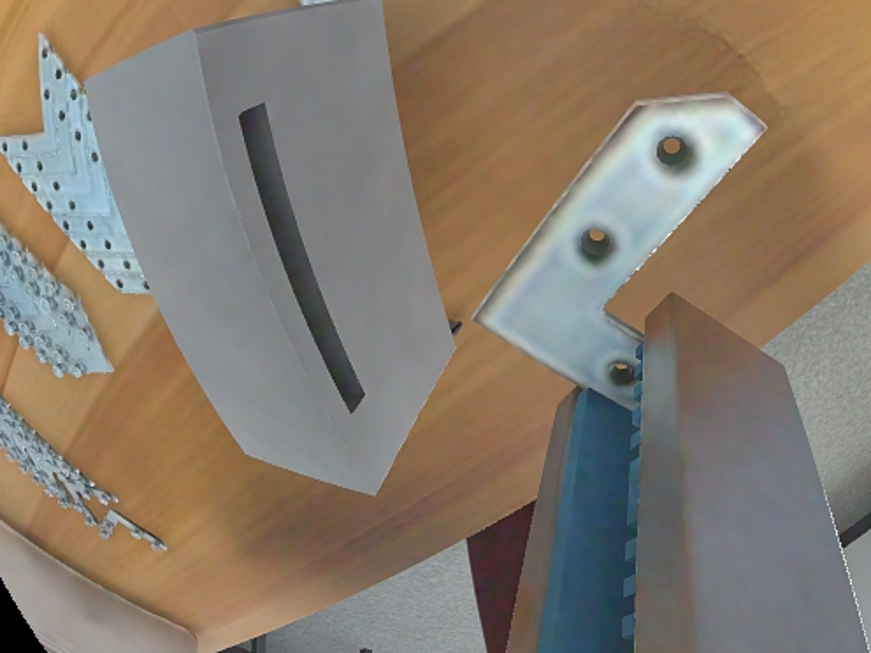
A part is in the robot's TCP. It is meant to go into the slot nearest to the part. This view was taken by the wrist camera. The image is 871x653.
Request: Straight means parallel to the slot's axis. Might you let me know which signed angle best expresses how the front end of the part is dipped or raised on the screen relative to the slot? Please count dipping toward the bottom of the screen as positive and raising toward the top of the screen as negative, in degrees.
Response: +5°

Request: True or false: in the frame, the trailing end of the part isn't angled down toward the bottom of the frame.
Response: True

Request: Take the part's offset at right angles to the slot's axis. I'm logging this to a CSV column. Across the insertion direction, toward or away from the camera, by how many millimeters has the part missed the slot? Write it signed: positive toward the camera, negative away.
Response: -7

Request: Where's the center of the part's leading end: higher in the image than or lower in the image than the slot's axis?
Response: Lower
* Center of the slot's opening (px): [302, 278]
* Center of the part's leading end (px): [472, 316]
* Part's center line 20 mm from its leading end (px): [609, 308]
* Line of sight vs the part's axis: 65°
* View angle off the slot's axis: 46°
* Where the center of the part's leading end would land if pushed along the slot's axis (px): [329, 304]
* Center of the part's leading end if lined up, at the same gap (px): [450, 287]
